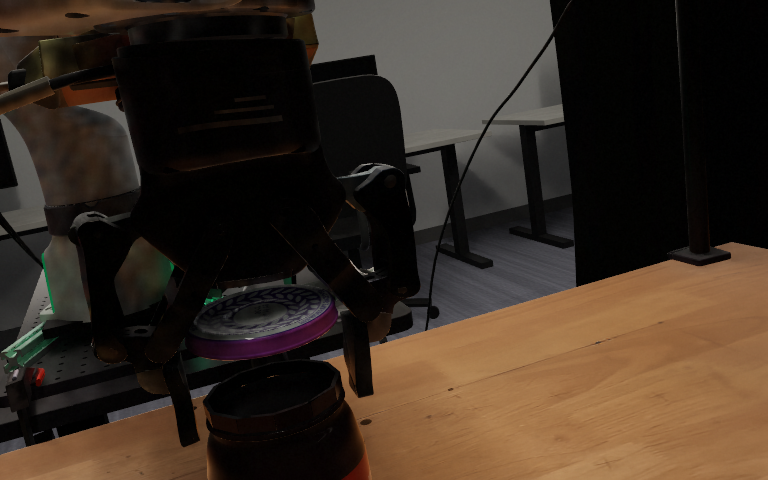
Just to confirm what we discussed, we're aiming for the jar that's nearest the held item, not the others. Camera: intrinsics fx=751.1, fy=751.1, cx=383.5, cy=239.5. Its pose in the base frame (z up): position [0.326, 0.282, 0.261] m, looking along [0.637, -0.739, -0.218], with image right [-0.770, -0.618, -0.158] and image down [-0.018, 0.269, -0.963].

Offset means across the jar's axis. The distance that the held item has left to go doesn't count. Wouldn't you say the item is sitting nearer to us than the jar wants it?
No

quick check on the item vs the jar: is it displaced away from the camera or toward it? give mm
away from the camera, 5.3 mm

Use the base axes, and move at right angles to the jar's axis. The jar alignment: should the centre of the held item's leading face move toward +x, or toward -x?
-x

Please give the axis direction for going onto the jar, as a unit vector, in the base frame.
[0.00, 0.00, -1.00]

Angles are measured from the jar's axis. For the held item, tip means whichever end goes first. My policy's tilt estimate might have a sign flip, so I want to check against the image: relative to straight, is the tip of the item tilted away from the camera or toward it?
The tip is tilted away from the camera.

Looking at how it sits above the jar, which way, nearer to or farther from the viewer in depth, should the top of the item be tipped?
Away from the viewer

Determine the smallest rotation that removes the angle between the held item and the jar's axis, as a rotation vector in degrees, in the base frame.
[1, 3, 0]
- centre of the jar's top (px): (272, 386)
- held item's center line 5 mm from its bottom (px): (260, 316)
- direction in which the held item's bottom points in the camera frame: [0.13, 0.95, 0.27]
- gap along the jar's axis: 25.7 mm
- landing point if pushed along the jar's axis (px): (273, 381)
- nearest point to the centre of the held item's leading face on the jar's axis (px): (260, 331)
